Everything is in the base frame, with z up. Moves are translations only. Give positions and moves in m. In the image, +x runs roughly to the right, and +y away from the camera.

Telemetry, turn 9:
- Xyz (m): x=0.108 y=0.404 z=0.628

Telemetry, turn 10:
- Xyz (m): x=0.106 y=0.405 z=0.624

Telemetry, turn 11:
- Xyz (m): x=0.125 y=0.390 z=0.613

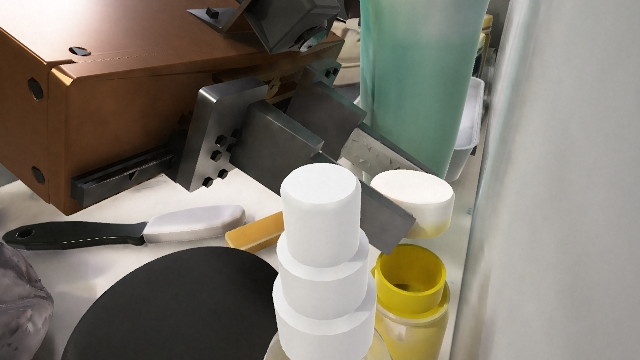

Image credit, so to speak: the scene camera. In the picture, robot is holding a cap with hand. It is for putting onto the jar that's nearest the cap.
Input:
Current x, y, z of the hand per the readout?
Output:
x=0.125 y=0.390 z=0.613
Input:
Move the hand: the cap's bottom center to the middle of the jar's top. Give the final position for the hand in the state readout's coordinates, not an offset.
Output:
x=0.127 y=0.377 z=0.600
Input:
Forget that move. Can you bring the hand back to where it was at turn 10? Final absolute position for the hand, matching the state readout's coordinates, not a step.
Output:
x=0.106 y=0.405 z=0.624
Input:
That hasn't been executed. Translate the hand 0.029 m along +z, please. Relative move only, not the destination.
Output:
x=0.000 y=0.000 z=0.029
